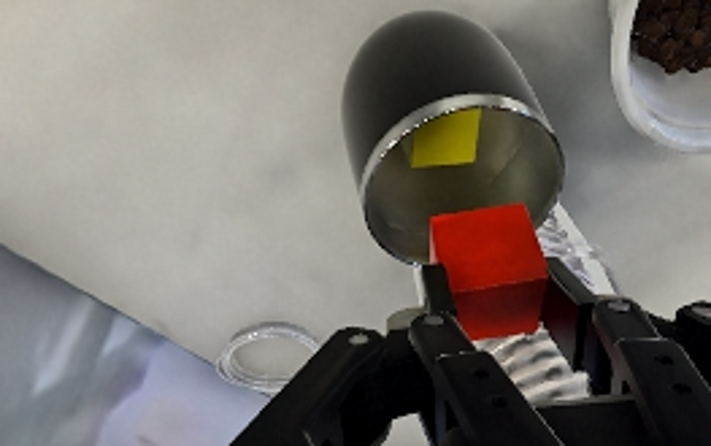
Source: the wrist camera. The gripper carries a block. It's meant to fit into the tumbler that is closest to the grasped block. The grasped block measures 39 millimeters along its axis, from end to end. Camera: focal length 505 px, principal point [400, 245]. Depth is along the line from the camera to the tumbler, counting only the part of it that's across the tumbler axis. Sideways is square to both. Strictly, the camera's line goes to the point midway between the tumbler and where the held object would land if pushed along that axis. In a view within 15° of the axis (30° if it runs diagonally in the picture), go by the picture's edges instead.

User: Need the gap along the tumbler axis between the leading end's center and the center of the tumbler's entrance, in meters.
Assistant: 0.0116 m
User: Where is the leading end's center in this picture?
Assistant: [474, 234]
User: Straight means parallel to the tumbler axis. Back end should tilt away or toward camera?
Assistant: toward
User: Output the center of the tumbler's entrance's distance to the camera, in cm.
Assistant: 19.7 cm
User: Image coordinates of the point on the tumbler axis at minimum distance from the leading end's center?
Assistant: [472, 217]
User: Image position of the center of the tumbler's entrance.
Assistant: [464, 198]
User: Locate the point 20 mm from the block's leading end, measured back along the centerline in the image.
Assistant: [483, 276]
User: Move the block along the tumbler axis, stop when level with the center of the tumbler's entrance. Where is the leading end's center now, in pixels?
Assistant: [466, 215]
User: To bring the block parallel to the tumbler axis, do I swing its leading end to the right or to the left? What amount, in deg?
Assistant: left, 7°
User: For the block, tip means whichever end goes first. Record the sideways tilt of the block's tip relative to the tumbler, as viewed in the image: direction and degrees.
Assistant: Right, 7°
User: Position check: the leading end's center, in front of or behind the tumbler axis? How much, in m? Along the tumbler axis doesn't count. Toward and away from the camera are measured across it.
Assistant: behind, 0.0088 m
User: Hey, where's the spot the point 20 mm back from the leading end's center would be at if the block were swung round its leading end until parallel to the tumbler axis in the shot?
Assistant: [488, 271]
